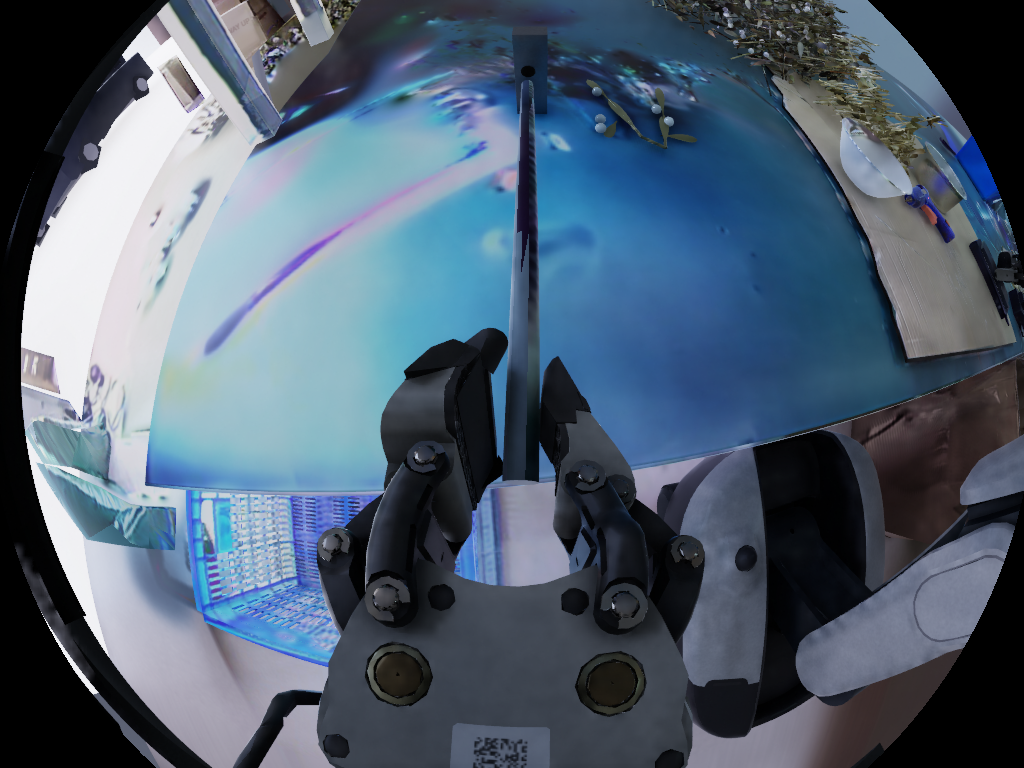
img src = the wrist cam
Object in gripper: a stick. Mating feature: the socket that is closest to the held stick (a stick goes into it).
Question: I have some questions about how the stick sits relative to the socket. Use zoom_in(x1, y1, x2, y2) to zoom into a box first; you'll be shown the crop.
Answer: zoom_in(480, 50, 580, 150)
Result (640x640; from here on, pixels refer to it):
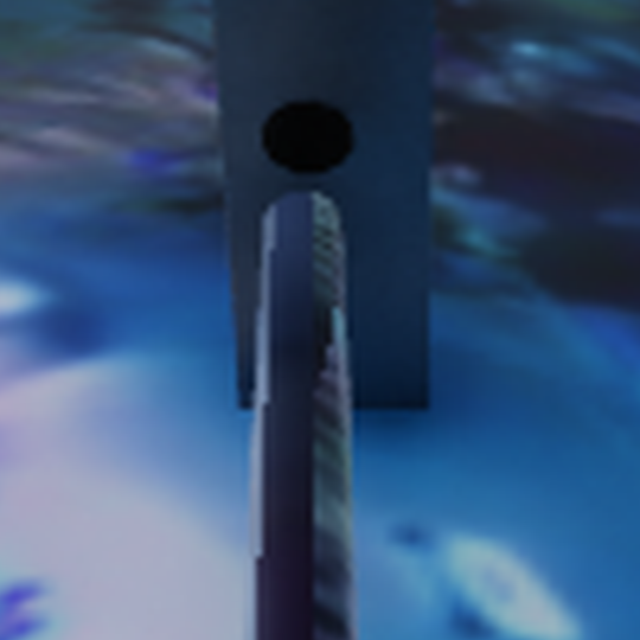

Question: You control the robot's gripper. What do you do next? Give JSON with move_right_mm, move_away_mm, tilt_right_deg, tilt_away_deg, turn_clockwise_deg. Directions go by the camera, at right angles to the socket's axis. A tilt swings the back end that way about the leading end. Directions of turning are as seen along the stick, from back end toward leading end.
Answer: {"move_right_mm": 0.0, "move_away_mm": -7.6, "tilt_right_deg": -1, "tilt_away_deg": 10, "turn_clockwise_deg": 0}
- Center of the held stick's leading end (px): (303, 224)
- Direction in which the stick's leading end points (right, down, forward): [0.03, -0.92, 0.40]
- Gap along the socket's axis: 13.5 mm
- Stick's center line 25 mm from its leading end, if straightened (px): (297, 312)
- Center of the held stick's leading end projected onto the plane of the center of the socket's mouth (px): (305, 181)
